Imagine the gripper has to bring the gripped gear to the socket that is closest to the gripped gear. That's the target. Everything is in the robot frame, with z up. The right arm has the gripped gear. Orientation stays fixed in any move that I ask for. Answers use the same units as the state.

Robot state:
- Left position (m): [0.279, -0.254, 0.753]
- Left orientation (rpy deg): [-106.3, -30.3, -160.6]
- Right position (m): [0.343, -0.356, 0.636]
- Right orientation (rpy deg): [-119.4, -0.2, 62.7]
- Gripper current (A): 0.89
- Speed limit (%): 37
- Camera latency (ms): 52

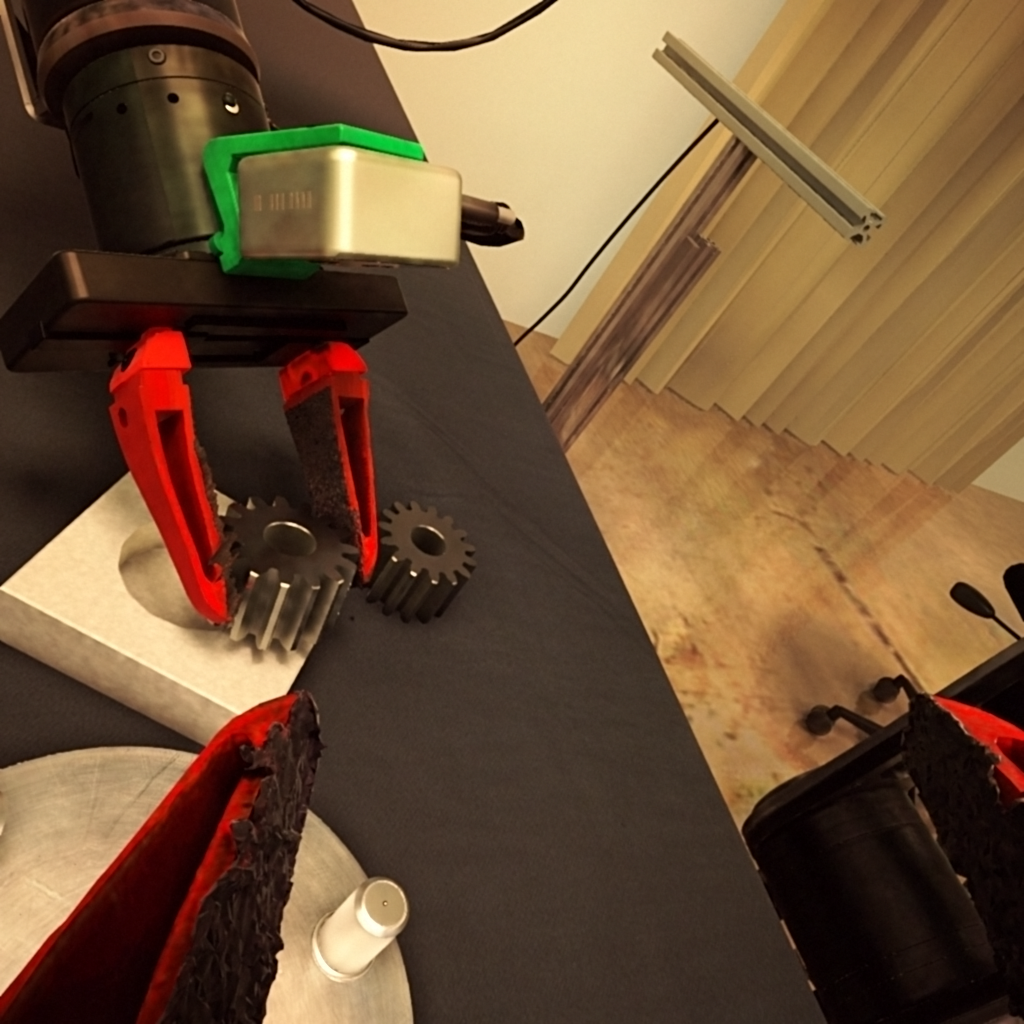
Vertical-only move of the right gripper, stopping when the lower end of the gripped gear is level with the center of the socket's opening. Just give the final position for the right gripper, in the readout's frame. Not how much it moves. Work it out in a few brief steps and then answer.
Now at [0.343, -0.356, 0.636]
Move by [0.000, 0.000, -0.006]
x: 0.343 + 0.000 = 0.343
y: -0.356 + 0.000 = -0.356
z: 0.636 - 0.006 = 0.630
So: [0.343, -0.356, 0.630]

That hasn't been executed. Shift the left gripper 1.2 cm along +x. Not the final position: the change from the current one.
[0.012, 0.000, 0.000]
